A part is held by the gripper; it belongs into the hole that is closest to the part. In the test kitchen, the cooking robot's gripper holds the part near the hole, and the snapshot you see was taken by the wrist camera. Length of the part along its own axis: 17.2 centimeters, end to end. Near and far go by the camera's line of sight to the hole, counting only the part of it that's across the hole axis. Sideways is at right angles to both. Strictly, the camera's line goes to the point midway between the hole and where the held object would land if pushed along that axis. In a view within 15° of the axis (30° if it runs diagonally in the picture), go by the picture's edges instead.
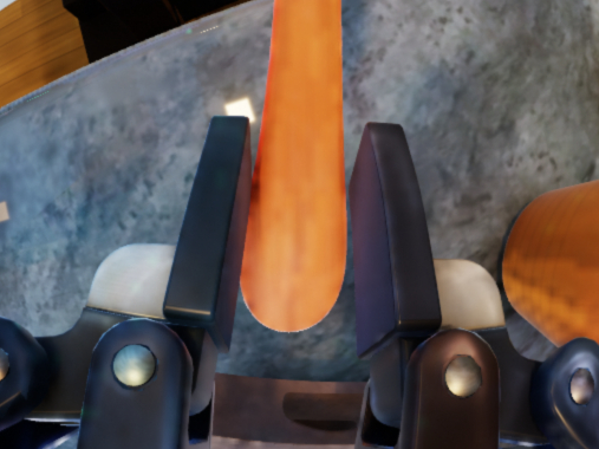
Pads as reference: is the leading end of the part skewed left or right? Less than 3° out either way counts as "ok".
ok

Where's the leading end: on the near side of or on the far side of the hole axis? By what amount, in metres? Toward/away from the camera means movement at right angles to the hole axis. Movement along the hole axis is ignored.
0.004 m to the far side

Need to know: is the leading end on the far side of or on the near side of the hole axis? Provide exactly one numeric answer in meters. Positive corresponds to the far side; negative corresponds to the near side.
0.004

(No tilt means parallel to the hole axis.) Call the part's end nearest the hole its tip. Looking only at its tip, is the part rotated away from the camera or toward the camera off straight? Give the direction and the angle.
Toward the camera, 13.2°

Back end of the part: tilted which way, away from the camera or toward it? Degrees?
Away from the camera, 13.2°
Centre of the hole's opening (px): (330, 411)
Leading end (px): (284, 324)
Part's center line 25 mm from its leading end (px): (296, 237)
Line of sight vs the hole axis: 25.2°
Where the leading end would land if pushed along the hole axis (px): (272, 384)
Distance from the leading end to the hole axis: 0.021 m
